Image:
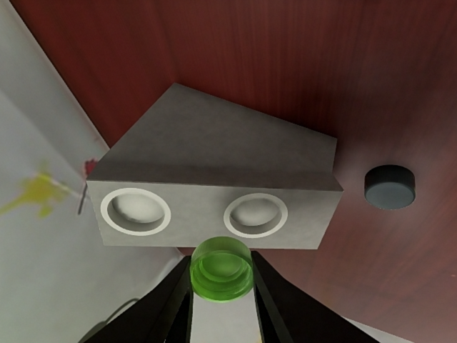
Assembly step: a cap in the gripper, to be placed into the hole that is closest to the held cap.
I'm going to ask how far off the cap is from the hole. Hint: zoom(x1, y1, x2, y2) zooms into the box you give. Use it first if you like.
zoom(110, 130, 320, 340)
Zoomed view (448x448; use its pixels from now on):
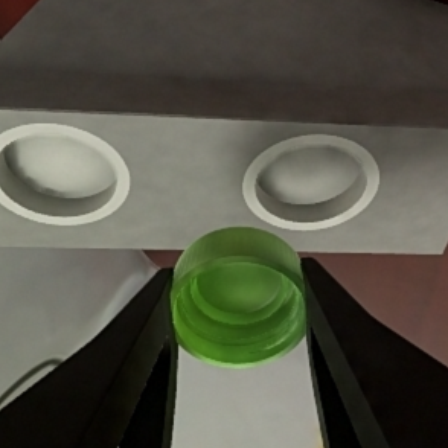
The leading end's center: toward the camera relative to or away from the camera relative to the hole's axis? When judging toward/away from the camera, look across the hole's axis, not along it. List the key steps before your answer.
Leading end at (239, 276), hole at (311, 185)
Gap along the axis ≈ 29.5 mm
Pushed straight in, it lands at (235, 187)
Its miss has a component of 7.8 px toward the camera
Scale that way ≈ 2.52 px/mm
Offset = 7.8 / 2.52 = 3.1 mm
Answer: toward
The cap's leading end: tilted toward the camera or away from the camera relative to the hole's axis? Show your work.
Leading end at (239, 276)
10 mm back along its center line: (240, 306)
If it were straight, that would be at (241, 314)
The difference has a component of 6.9 px toward the camera
At about 2.69 px/mm, that's 6.9 / 2.69 = 2.6 mm
Its tail end leans asin(2.6 / 10) = 15° that way, so its leading end points away from the camera
Answer: away
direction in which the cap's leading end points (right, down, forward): [-0.04, -0.33, 0.94]
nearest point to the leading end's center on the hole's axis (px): (329, 273)
